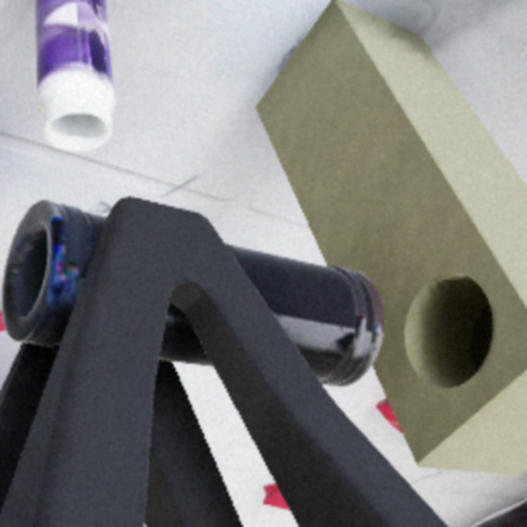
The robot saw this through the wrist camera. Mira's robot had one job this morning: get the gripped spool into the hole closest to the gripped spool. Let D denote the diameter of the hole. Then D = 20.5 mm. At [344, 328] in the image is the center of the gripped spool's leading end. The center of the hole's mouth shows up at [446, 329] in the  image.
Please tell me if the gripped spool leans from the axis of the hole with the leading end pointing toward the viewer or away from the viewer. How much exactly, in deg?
1 deg toward

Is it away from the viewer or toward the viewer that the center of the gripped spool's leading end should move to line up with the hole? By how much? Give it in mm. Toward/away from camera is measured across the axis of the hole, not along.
3.4 mm toward

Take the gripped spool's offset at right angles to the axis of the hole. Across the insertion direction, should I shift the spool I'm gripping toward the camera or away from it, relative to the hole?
I should shift it toward the camera.

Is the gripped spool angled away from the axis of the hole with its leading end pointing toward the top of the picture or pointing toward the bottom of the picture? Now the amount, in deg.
0 deg

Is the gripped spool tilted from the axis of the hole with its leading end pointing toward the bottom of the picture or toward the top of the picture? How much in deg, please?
0 deg

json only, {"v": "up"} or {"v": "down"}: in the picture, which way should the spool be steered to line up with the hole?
{"v": "up"}

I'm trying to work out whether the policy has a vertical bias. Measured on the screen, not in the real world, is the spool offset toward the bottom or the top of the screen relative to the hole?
Bottom
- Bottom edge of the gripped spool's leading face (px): [334, 386]
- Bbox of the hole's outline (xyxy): [404, 273, 493, 388]
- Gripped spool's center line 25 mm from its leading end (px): [222, 305]
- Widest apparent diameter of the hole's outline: 115 px
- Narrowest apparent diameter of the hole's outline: 88 px
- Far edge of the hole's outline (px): [405, 322]
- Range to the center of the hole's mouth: 16.8 cm
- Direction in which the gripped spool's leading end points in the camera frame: [0.83, 0.20, 0.51]

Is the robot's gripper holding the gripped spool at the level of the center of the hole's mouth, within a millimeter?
No
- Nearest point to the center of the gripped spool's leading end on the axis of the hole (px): [361, 313]
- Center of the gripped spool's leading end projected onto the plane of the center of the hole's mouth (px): [429, 343]
